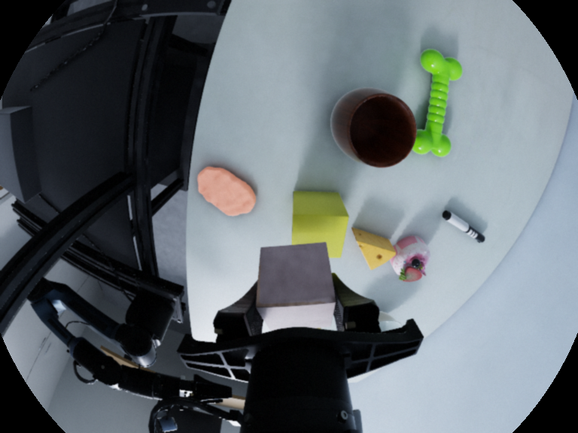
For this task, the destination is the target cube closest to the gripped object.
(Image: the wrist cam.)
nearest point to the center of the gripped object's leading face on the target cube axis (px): (322, 258)
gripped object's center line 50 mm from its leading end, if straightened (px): (295, 303)

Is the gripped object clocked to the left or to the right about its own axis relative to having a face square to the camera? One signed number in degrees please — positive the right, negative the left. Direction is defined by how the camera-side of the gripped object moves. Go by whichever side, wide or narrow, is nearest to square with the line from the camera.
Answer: -3
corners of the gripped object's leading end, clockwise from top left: (260, 246), (326, 241), (324, 276), (271, 280)

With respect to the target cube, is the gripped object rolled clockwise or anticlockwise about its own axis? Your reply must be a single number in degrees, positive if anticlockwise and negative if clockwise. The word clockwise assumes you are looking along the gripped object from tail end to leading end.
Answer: +7

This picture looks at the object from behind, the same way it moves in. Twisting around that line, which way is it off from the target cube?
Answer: Counterclockwise.

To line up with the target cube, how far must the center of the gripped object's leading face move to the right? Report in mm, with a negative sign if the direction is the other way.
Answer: +26

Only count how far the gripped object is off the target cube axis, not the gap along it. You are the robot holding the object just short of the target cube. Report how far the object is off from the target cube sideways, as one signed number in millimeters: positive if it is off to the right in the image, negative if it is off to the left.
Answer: -26 mm
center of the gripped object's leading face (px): (295, 263)
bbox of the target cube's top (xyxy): [291, 214, 349, 258]
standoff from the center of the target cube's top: 33 mm
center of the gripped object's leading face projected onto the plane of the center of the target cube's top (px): (295, 243)
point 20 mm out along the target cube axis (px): (320, 249)

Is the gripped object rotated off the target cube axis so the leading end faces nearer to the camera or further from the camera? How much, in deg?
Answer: nearer, 11 degrees

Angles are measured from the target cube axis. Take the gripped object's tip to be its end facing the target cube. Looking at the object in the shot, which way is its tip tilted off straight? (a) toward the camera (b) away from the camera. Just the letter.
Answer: a
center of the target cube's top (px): (319, 238)
